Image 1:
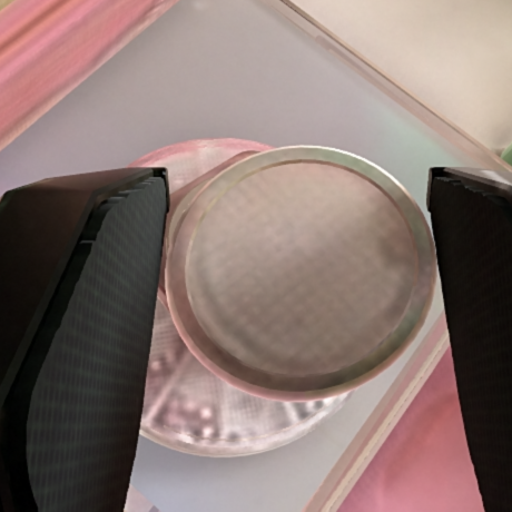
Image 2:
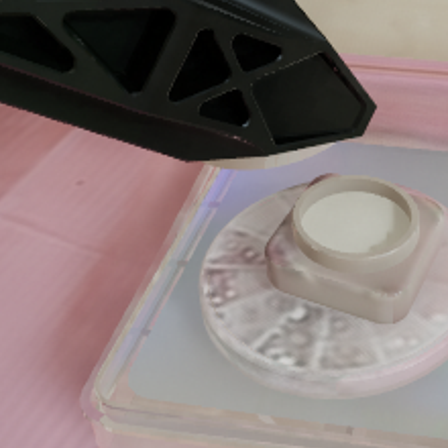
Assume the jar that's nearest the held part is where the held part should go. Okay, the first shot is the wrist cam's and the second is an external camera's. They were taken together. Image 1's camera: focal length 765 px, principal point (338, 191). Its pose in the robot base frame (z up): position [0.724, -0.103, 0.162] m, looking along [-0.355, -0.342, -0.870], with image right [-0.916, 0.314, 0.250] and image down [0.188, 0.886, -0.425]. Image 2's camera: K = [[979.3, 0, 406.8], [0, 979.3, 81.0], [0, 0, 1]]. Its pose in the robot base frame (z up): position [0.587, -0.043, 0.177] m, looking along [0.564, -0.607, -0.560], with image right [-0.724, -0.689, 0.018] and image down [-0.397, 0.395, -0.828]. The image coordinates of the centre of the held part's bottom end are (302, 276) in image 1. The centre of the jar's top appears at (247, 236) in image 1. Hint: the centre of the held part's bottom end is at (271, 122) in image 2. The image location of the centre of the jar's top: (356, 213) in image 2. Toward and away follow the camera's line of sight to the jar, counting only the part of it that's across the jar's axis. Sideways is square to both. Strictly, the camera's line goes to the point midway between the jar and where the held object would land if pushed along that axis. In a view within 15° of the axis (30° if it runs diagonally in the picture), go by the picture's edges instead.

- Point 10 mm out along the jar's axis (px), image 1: (257, 212)
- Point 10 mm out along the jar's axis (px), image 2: (355, 175)
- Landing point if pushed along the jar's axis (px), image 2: (281, 250)
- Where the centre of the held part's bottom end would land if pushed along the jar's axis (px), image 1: (261, 340)
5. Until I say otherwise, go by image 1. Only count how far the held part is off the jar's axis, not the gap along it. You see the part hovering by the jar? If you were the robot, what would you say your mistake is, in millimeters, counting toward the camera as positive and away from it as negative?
+15 mm
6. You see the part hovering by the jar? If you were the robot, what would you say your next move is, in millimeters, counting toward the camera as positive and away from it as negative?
-15 mm
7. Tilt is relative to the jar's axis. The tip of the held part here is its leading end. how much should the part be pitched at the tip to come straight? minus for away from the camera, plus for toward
+9°
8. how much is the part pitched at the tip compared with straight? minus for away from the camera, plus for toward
-9°
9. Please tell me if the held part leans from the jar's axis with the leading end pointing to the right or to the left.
Right
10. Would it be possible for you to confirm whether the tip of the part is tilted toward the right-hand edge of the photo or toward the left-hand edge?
It is tilted toward the right-hand edge.
